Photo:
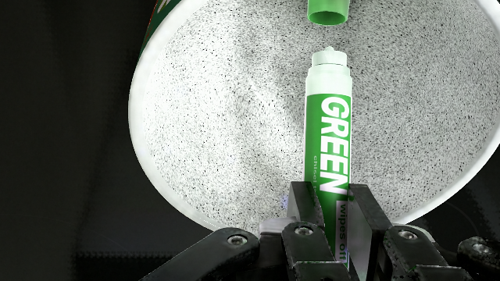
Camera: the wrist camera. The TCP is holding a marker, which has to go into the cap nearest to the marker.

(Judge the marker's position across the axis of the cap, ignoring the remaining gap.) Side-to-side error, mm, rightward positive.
1.9 mm

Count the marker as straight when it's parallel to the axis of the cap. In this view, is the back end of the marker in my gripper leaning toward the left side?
No

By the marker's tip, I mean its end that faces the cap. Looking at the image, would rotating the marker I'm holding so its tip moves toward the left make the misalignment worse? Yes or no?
Yes
